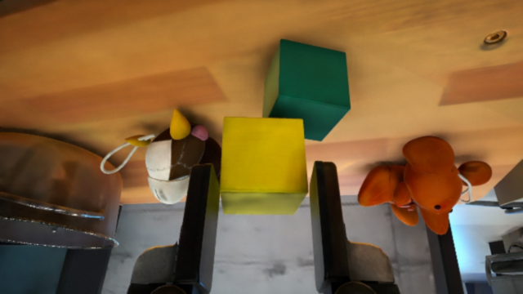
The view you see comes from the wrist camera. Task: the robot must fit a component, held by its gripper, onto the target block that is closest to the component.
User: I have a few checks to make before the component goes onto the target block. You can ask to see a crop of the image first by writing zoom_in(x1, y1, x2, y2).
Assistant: zoom_in(140, 10, 400, 270)
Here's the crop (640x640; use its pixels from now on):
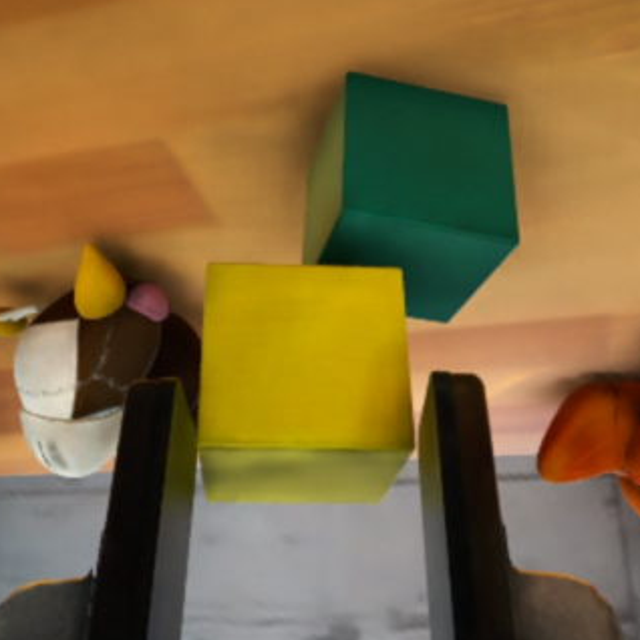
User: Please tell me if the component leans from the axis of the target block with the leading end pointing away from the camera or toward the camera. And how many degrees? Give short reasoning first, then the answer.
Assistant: Leading end at (298, 309)
20 mm back along its center line: (299, 423)
If it were straight, that would be at (291, 423)
The difference has a component of 0.0 px away from the camera
At about 2.26 px/mm, that's 0.0 / 2.26 = 0.0 mm
Its back end leans asin(0.0 / 20) = 0° that way
So: 0°
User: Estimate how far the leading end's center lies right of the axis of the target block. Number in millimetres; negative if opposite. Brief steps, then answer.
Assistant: Leading end at (298, 309), target block at (401, 274)
Gap along the axis ≈ 7.8 mm
Pushed straight on, it lands at (301, 269)
Its miss has a component of 100.5 px left
Scale that way ≈ 5.9 px/mm
Offset = 100.5 / 5.9 = 17.0 mm
So: -17.0
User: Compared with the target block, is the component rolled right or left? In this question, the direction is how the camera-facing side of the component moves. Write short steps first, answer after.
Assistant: Across its leading end, its midline runs from (209, 307) to (386, 311)
Matched to the target block, that would run from (210, 300) to (382, 318)
So it's rolled about 9° left
So: left
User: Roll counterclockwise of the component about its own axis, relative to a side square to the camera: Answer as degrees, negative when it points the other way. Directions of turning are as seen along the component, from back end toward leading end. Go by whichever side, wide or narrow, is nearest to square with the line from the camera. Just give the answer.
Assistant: -4
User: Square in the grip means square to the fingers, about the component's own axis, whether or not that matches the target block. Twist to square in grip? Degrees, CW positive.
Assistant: -6°
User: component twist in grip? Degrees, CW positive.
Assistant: +6°
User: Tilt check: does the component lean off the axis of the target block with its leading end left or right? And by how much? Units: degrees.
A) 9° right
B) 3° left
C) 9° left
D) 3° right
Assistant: B
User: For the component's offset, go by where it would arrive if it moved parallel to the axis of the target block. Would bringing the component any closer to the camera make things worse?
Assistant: Yes
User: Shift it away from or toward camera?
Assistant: Away
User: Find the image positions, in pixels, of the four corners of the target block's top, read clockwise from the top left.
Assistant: (341, 210), (523, 243), (448, 325), (297, 301)
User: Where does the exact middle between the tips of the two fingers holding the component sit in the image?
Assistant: (301, 395)
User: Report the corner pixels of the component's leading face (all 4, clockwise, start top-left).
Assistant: (206, 260), (402, 265), (373, 349), (212, 345)
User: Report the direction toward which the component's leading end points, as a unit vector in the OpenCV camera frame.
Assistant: [-0.01, -0.89, 0.45]
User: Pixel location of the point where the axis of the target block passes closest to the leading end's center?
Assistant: (401, 315)
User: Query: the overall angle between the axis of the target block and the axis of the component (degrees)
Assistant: 3
